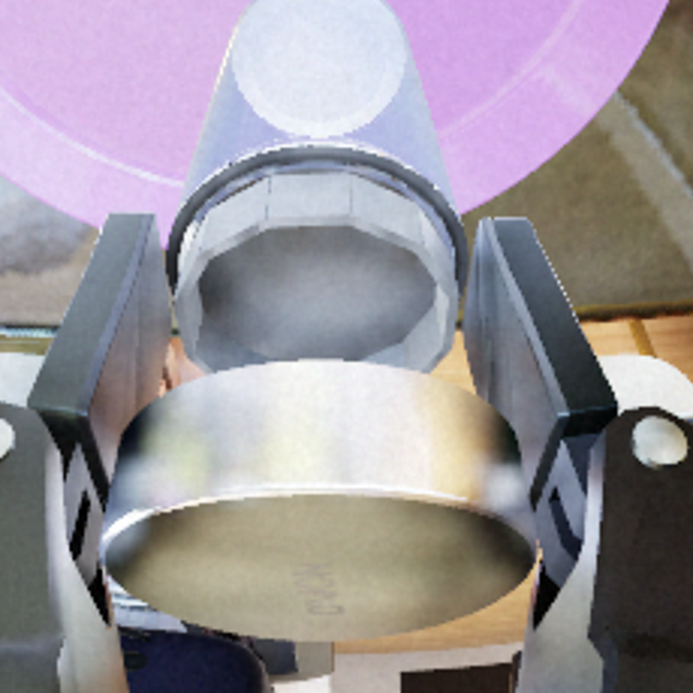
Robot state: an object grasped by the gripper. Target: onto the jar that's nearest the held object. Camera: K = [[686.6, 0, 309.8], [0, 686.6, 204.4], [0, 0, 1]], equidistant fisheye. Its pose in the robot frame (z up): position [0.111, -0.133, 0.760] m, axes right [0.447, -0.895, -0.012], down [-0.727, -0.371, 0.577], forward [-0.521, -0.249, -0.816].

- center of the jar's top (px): (316, 329)
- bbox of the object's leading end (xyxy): [118, 359, 517, 555]
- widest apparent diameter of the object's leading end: 399 px
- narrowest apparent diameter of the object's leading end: 196 px
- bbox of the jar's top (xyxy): [175, 214, 458, 415]
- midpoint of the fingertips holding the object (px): (318, 261)
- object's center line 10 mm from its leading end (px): (318, 565)
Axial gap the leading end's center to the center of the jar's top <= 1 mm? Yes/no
no
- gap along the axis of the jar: 22.7 mm
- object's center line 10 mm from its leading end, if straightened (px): (318, 563)
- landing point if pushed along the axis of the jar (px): (319, 333)
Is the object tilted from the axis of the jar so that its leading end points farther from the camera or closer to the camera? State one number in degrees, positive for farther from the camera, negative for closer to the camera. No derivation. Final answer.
-3
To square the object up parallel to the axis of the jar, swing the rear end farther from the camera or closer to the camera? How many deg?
3° closer
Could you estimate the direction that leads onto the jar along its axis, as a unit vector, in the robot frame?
[0.00, 0.00, -1.00]
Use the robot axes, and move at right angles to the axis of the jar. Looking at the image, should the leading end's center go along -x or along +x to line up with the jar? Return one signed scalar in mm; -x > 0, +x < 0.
-0.5
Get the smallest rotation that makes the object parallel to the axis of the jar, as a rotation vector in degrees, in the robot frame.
[-2, 3, 0]
